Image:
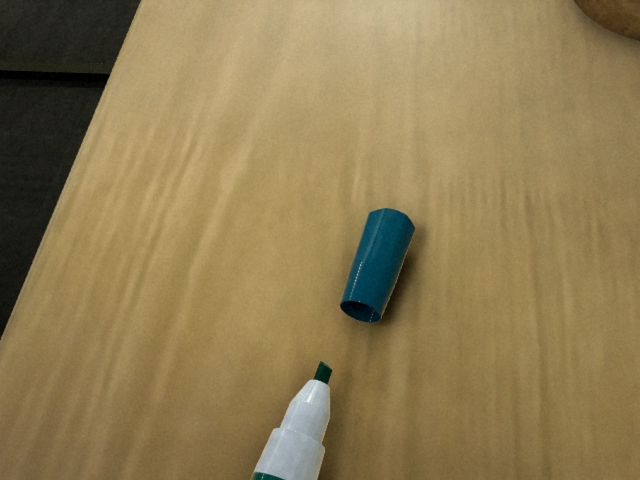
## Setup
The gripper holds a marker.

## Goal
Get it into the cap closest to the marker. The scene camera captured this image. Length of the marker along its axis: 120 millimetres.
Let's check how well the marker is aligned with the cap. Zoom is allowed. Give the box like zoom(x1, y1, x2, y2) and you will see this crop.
zoom(200, 250, 420, 470)
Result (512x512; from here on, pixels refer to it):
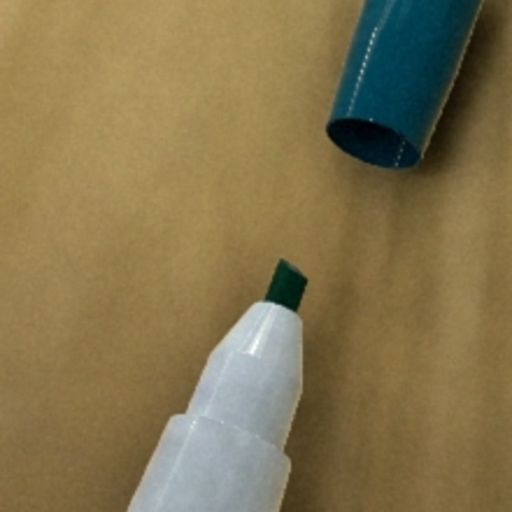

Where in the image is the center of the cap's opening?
(372, 143)

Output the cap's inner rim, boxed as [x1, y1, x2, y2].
[328, 118, 418, 168]

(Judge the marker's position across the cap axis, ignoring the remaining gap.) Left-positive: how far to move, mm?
-4.6 mm

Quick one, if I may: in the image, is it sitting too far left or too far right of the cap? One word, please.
left

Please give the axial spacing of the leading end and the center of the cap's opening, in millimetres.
21.3

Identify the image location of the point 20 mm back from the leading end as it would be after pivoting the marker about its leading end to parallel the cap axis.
(240, 408)

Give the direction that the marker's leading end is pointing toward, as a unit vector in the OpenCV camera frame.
[0.33, -0.80, 0.50]

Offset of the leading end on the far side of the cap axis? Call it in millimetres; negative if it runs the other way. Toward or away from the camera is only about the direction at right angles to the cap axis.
-4.6

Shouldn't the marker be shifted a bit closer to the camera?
No

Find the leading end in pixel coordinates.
(294, 260)

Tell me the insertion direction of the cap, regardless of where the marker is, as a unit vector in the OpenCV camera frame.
[0.33, -0.81, 0.49]
